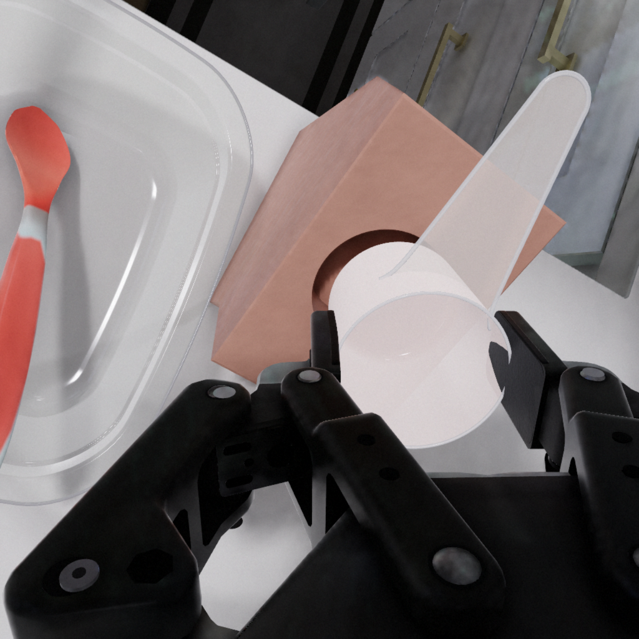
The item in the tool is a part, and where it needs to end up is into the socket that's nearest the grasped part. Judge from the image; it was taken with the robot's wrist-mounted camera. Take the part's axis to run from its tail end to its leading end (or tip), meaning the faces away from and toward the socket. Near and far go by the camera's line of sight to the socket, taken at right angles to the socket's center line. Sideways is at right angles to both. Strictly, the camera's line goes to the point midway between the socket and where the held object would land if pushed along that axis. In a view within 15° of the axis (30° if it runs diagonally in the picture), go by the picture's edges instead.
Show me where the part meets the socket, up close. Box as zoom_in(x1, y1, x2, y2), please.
zoom_in(220, 180, 530, 490)
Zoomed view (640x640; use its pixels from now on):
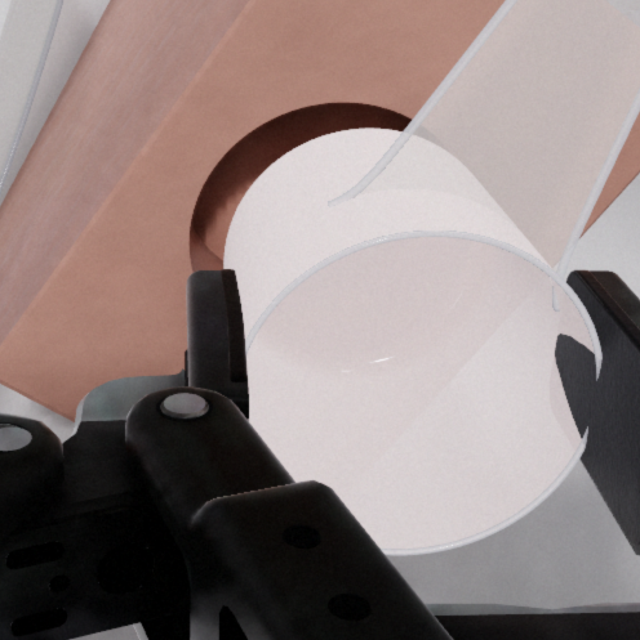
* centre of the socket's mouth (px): (331, 238)
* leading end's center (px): (357, 252)
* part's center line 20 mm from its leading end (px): (378, 306)
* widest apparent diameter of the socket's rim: 288 px
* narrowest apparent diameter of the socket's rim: 252 px
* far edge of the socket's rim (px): (378, 349)
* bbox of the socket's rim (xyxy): [189, 102, 472, 360]
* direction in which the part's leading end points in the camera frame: [-0.04, -0.43, 0.90]
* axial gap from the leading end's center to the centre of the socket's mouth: 2.3 mm
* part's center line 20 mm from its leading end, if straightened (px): (383, 312)
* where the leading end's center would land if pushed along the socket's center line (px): (355, 246)
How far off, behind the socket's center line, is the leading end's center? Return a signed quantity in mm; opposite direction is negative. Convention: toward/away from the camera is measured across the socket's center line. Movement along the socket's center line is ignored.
3.0
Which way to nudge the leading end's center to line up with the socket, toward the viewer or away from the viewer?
toward
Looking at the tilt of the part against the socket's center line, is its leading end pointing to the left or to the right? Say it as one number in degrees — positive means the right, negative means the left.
1
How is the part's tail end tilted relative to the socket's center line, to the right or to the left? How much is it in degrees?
1° left
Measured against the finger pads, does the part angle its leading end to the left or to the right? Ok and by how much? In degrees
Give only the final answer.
1° left
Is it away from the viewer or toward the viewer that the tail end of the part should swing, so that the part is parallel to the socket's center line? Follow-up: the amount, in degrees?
3° away
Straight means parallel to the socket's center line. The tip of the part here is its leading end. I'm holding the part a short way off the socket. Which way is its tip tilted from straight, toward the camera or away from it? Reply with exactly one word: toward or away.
away
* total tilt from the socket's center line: 3°
